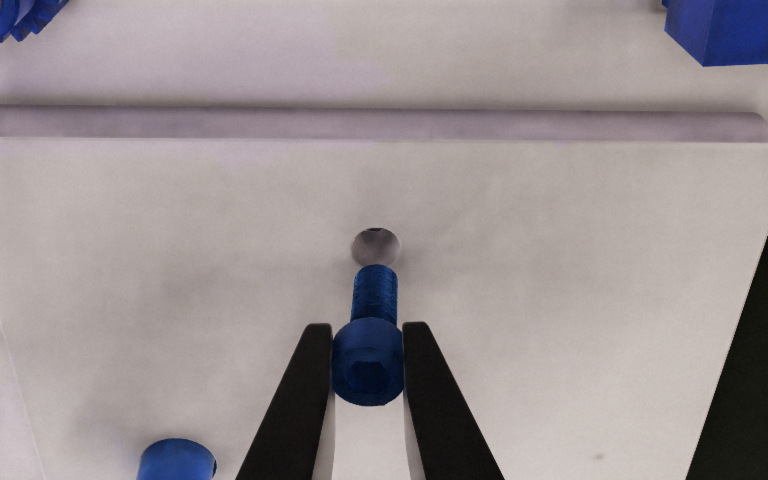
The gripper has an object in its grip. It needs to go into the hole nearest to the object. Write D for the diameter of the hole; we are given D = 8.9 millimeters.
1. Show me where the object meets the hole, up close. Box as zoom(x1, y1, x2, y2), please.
zoom(240, 170, 470, 400)
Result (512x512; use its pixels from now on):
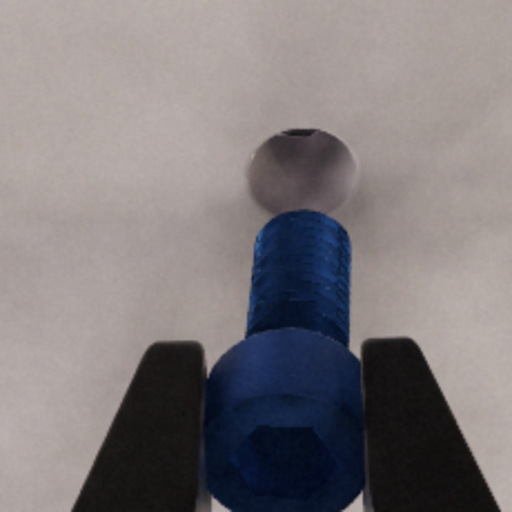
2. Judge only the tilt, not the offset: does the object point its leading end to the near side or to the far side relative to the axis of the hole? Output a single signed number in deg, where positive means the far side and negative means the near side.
2
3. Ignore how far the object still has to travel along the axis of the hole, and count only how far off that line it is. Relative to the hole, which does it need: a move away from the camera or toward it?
toward
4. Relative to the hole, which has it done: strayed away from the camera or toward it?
away
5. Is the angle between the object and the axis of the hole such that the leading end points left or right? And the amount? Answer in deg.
right, 5°
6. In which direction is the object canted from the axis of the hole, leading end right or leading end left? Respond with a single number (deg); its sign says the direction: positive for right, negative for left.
5
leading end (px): [303, 247]
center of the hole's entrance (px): [302, 175]
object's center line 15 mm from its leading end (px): [294, 354]
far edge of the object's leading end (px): [305, 287]
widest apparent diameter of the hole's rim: 105 px
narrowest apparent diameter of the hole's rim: 88 px
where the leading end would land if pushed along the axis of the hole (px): [301, 217]
